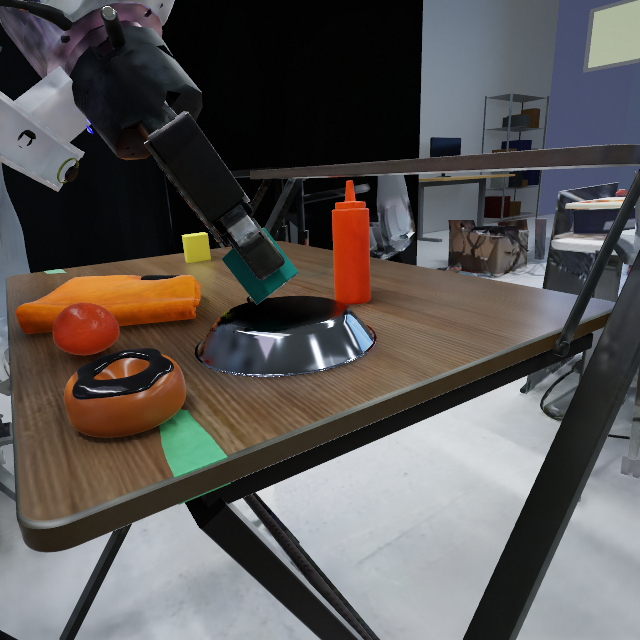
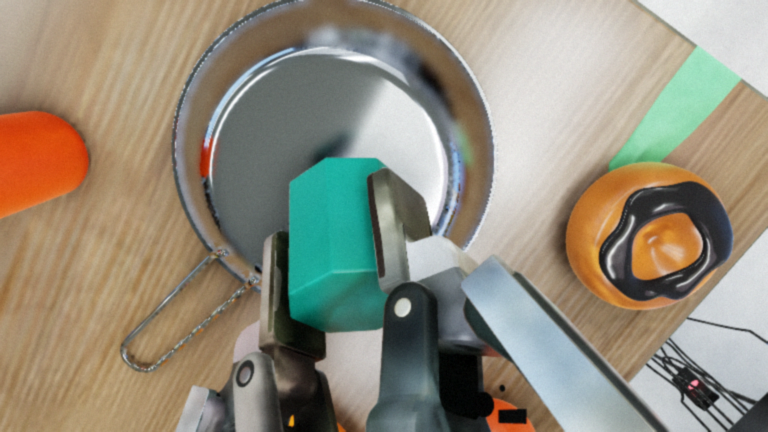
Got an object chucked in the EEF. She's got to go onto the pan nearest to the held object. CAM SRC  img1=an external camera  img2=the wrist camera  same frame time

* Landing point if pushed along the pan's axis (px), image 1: (279, 312)
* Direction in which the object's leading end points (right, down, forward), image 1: [0.61, 0.79, 0.09]
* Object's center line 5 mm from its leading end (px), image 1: (273, 283)
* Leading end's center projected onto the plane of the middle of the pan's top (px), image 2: (350, 184)
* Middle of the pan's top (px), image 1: (285, 310)
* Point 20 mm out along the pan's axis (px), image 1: (283, 283)
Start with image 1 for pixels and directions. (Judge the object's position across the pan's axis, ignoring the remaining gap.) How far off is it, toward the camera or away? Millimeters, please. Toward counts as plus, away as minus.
+5.5 mm
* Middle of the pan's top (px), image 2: (330, 180)
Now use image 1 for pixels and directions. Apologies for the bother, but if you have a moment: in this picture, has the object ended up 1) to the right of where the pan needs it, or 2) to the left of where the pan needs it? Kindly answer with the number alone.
2
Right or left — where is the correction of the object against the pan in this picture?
Right
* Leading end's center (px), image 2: (347, 196)
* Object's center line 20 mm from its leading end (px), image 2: (352, 246)
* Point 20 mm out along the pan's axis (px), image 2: (325, 194)
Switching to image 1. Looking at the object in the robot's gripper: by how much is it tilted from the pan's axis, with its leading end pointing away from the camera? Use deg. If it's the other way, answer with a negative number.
-14
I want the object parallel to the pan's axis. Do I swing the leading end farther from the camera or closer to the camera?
Farther
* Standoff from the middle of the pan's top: 17.8 mm
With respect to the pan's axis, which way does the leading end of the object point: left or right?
Right
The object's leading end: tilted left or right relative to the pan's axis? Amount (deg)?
33° right
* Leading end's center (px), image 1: (277, 289)
